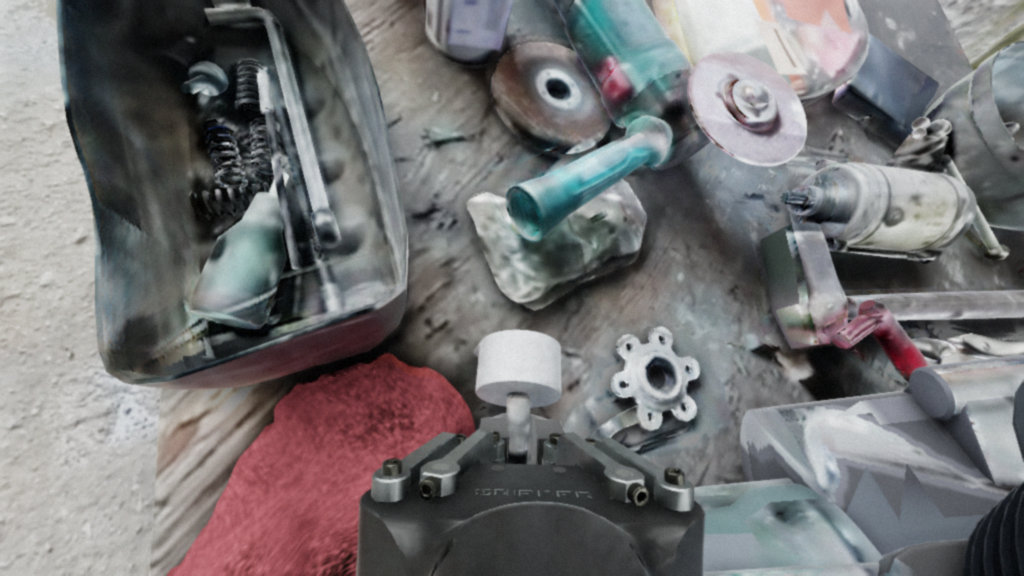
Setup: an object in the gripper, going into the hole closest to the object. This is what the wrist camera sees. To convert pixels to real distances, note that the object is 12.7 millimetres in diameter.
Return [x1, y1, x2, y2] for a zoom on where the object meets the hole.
[470, 380, 580, 490]
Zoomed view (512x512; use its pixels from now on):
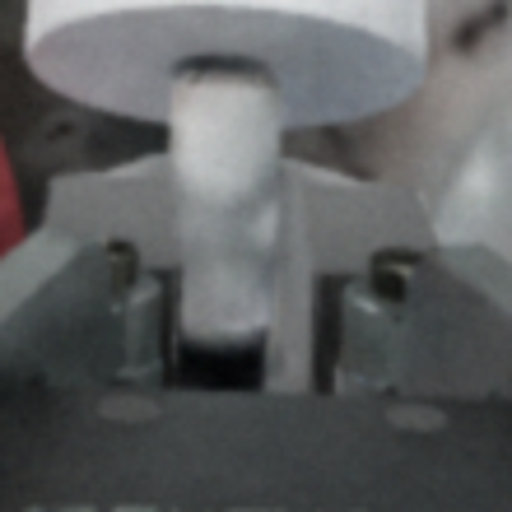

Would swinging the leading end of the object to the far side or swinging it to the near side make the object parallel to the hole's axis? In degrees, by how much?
far side, 17°

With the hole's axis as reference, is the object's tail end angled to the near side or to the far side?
far side

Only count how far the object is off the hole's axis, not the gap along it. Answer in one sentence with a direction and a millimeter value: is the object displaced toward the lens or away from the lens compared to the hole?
It is displaced 4.8 mm toward the lens.
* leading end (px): [227, 72]
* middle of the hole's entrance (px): [224, 72]
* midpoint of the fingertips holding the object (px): [220, 178]
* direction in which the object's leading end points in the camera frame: [0.04, -0.97, 0.26]
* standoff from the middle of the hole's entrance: 1.5 mm
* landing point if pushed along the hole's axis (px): [228, 59]
